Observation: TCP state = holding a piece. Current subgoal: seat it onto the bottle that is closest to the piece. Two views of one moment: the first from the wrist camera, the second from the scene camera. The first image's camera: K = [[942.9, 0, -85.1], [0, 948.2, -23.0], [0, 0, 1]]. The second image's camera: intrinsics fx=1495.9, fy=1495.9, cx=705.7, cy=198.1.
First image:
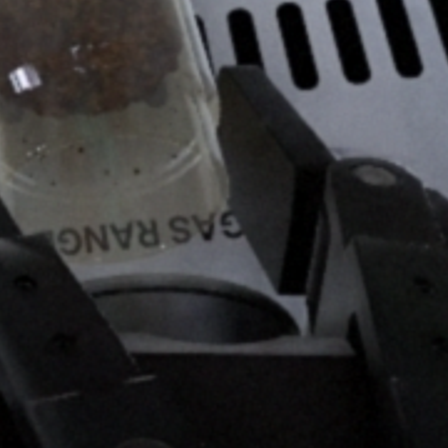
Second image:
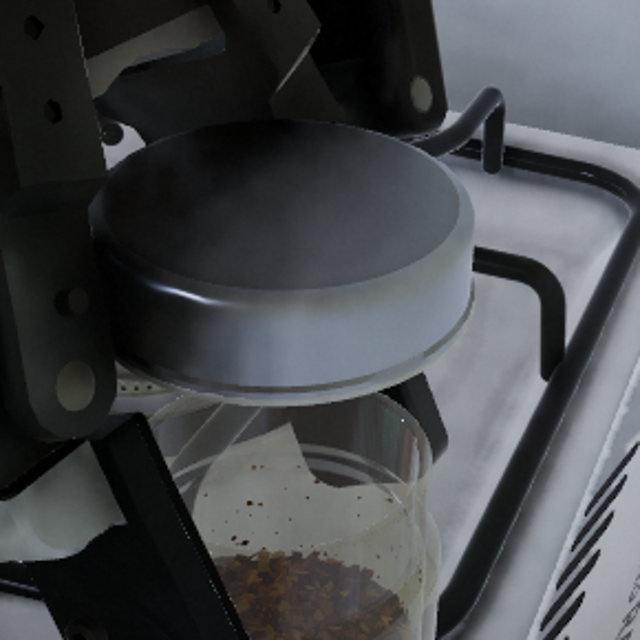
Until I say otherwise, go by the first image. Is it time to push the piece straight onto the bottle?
Yes. It's lined up and straight, so slide it straight on.
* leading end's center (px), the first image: (134, 352)
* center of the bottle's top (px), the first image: (108, 204)
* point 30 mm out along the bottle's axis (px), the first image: (140, 388)
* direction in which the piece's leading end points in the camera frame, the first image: [0.02, -0.69, 0.73]
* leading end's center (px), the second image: (285, 295)
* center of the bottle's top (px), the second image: (281, 457)
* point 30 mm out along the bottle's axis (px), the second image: (285, 259)
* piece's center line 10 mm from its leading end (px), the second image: (286, 225)
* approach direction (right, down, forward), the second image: [-0.14, 0.88, 0.45]
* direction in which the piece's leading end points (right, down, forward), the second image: [-0.14, 0.87, 0.47]
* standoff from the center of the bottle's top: 24.8 mm
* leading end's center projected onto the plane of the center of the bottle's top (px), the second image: (282, 457)
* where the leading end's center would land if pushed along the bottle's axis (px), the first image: (108, 204)
